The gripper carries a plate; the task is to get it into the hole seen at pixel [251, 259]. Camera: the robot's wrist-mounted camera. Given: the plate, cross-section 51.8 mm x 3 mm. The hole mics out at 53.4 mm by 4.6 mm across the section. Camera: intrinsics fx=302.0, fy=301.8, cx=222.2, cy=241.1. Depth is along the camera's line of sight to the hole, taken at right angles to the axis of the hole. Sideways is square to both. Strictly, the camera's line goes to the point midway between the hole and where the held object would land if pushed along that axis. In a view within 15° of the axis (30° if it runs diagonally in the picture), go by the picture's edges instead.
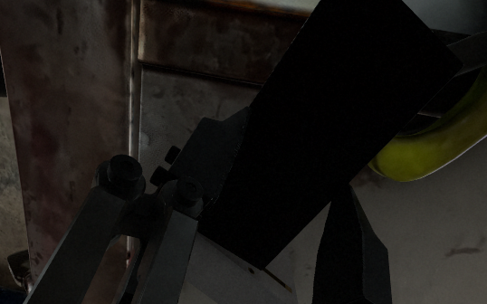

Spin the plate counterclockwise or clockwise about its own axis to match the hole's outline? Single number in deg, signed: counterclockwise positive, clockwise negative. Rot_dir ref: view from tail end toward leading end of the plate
-6

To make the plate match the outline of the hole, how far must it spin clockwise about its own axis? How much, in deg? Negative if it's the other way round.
6

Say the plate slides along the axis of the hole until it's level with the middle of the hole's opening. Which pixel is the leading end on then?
(213, 251)

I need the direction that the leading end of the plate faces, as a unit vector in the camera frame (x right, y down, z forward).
[-0.55, 0.67, 0.49]

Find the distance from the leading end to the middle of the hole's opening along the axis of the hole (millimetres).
5.3

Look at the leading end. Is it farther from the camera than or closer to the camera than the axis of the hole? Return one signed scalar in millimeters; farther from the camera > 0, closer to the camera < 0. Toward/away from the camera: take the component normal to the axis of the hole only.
-28.6

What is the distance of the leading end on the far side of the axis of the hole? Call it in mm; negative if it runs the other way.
-28.6

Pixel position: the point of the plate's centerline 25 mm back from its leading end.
(250, 207)

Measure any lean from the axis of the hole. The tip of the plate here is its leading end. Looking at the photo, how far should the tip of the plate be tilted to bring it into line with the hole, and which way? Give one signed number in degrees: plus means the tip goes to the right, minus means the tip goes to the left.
-3°

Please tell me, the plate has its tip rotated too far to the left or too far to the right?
Too far to the right.

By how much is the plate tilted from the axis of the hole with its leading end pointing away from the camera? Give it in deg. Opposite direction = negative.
6

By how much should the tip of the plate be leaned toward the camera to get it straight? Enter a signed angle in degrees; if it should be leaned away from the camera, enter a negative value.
6°

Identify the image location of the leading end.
(219, 244)

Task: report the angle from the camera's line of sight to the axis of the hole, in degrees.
68

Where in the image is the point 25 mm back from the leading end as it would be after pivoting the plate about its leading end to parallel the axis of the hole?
(253, 208)

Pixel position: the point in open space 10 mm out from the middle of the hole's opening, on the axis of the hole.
(263, 248)

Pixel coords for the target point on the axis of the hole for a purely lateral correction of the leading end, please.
(258, 253)
